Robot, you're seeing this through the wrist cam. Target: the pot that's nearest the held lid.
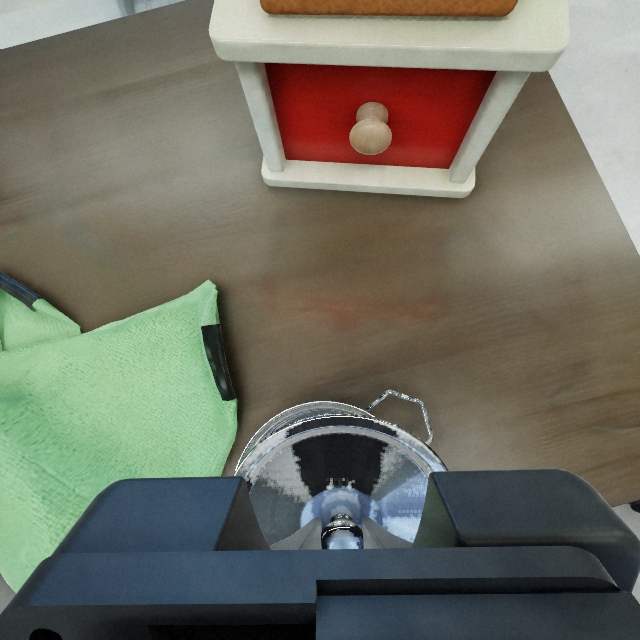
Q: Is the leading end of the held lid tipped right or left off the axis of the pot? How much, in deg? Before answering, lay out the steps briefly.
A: Leading end at [341, 519]
10 mm back along its center line: [342, 538]
If it were straight, that would be at [341, 527]
The difference has a component of 0.4 px right
At about 2.54 px/mm, that's 0.4 / 2.54 = 0.2 mm
Its tail end leans asin(0.2 / 10) = 1° that way, so its leading end points left
Answer: Left, 1 deg
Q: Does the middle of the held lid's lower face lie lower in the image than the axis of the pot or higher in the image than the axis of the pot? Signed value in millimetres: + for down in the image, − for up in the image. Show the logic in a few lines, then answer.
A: Leading end at [341, 519], pot at [324, 499]
Gap along the axis ≈ 34.4 mm
Pushed straight on, it lands at [340, 496]
Its miss has a component of 3.2 px up in the image
Scale that way ≈ 2.1 px/mm
Offset = 3.2 / 2.1 = 1.5 mm
Answer: -1.5
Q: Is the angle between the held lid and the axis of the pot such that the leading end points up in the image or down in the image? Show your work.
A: Leading end at [341, 519]
10 mm back along its center line: [342, 538]
If it were straight, that would be at [341, 527]
The difference has a component of 11.5 px down in the image
At about 2.8 px/mm, that's 11.5 / 2.8 = 4.1 mm
Its tail end leans asin(4.1 / 10) = 24° that way, so its leading end points up in the image
Answer: Up
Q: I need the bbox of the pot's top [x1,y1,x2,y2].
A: [230, 401, 420, 609]
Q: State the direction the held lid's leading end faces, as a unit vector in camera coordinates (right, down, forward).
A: [0.03, -0.21, 0.98]
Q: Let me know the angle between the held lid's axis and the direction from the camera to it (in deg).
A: 42 deg
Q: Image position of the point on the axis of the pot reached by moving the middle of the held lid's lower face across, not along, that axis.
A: [321, 522]
